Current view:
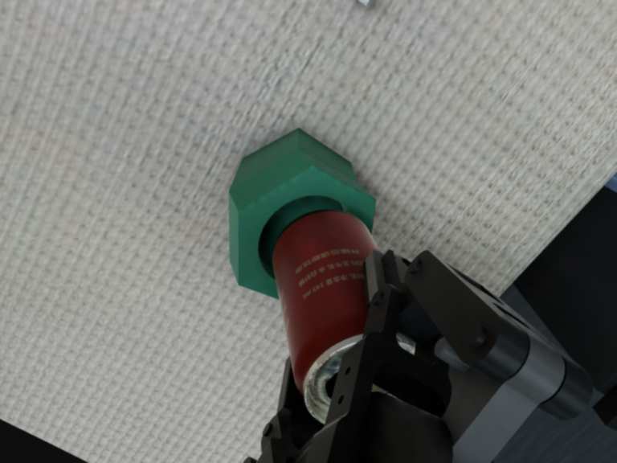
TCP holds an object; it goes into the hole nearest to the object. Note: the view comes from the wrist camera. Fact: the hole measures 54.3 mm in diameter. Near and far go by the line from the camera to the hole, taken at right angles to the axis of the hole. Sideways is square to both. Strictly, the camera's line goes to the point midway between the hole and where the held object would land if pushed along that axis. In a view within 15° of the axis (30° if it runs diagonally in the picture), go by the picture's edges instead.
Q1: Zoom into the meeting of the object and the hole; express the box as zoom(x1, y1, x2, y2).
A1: zoom(220, 150, 430, 360)
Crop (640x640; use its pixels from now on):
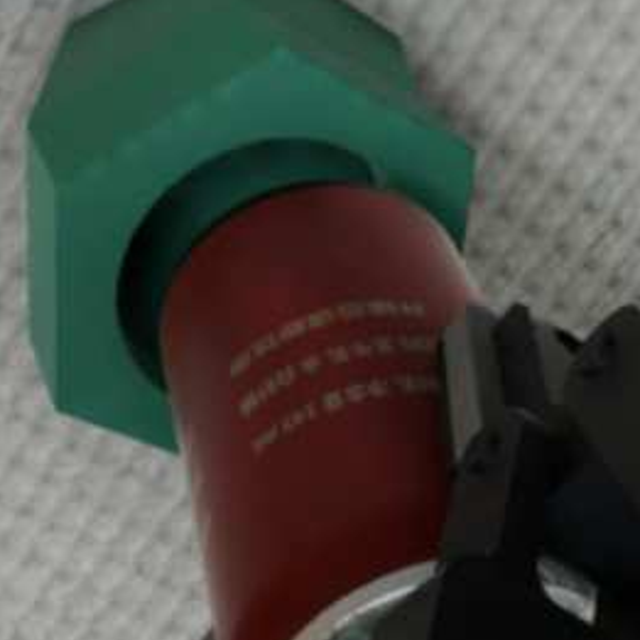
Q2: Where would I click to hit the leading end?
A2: (313, 314)
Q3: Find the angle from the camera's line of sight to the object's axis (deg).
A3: 35.9°
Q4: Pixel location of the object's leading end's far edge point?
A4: (380, 414)
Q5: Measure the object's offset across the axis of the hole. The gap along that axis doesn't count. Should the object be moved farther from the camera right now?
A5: No
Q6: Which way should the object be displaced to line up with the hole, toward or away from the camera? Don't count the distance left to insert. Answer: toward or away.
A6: toward
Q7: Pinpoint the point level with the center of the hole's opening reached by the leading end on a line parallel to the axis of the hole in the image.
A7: (289, 280)
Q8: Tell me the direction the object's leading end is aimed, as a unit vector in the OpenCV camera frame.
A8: [-0.17, -0.52, 0.84]
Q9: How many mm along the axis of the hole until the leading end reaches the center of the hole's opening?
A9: 12.1 mm
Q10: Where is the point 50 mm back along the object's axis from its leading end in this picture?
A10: (382, 512)
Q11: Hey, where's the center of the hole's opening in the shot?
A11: (269, 281)
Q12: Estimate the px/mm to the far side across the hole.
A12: 4.7
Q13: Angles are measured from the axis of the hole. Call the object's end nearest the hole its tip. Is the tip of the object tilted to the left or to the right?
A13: The tip is tilted to the right.
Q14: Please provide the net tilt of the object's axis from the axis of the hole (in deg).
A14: 9.3°
